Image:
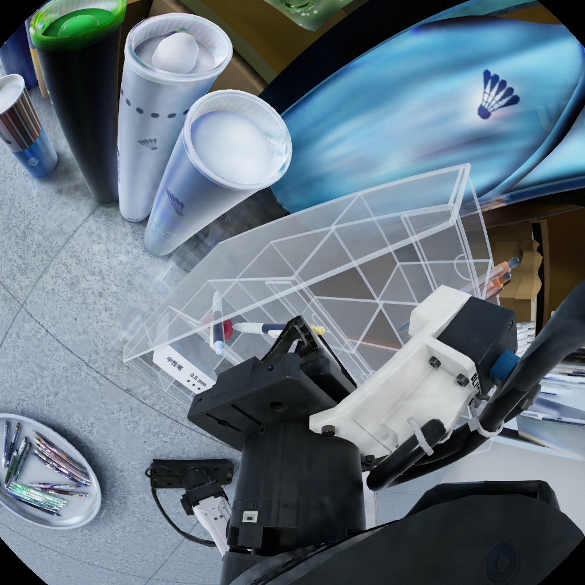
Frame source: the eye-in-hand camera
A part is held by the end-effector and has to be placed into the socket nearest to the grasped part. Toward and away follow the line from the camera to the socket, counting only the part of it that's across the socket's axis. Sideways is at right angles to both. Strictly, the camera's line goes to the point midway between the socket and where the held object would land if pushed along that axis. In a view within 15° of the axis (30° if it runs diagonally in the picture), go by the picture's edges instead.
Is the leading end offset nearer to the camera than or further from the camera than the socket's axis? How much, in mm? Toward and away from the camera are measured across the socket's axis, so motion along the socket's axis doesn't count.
6.7 mm further
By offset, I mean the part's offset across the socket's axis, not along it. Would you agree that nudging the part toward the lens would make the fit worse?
No
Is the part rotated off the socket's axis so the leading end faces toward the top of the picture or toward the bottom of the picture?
down
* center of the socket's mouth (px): (222, 329)
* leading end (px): (233, 326)
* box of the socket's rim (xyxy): [216, 323, 228, 335]
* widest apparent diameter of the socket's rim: 12 px
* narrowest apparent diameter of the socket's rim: 11 px
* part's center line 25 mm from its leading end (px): (242, 327)
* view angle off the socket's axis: 22°
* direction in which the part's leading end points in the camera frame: [-0.61, 0.09, 0.79]
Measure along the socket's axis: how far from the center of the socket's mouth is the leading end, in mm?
Unclear at this size: roughly 0 to 14 mm. A closer look would help.
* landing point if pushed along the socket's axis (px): (229, 325)
